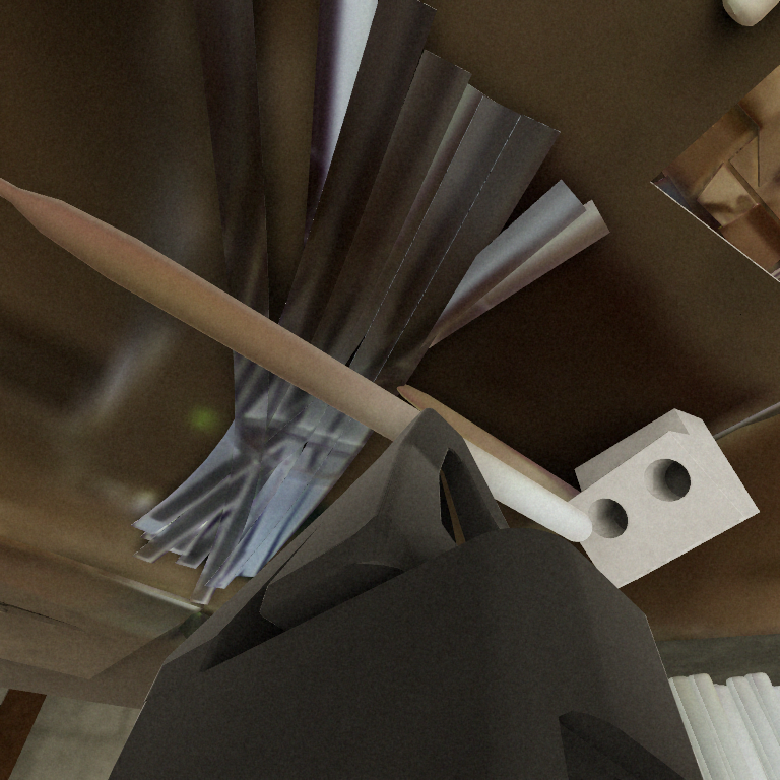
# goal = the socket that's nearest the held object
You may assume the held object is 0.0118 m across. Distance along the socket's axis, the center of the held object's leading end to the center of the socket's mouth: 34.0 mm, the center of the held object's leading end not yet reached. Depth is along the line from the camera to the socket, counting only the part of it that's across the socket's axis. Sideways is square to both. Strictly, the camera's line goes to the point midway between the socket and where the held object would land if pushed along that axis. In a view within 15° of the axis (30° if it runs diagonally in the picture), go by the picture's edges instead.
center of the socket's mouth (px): (607,518)
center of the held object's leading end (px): (579,527)
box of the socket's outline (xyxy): [587, 498, 627, 538]
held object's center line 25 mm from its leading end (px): (547,509)
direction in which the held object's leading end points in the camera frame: [0.68, 0.43, 0.59]
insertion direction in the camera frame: [0.70, 0.11, 0.70]
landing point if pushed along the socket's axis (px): (612,521)

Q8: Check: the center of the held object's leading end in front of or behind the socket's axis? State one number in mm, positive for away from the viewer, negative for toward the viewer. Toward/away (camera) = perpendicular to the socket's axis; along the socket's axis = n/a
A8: -2

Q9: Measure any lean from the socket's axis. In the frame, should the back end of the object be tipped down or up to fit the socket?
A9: down

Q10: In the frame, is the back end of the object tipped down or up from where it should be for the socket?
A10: up
